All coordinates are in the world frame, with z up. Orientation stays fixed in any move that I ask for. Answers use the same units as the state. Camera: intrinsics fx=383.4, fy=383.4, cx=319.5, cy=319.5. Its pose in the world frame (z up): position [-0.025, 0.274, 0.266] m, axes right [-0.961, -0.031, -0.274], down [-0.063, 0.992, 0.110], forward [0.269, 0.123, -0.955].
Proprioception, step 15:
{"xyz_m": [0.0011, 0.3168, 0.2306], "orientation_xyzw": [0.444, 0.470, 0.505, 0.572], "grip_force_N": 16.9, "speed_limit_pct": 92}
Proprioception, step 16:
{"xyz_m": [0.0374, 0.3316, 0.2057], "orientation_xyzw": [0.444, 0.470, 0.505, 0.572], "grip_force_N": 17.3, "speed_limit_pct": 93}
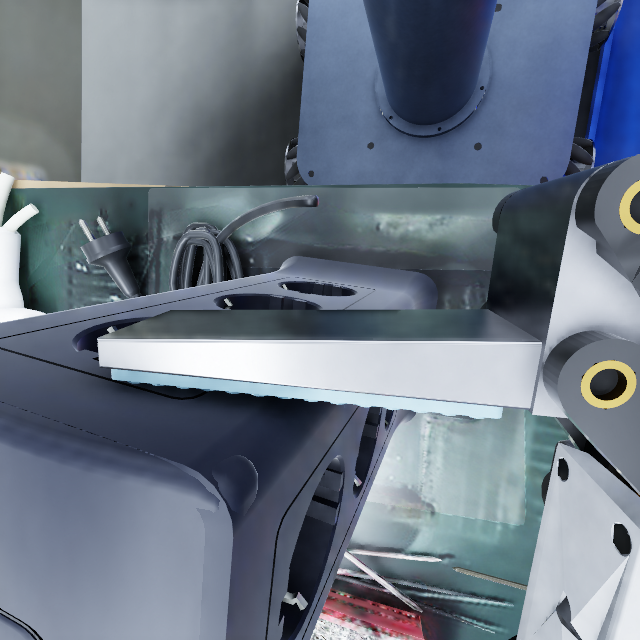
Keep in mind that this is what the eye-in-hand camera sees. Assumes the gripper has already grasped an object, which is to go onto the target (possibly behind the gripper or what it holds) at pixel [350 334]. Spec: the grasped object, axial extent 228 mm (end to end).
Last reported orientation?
[0.444, 0.470, 0.505, 0.572]

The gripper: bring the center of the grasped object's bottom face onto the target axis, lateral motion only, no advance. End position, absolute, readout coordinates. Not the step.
[0.0384, 0.3314, 0.2057]

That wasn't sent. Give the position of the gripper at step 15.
[0.0011, 0.3168, 0.2306]
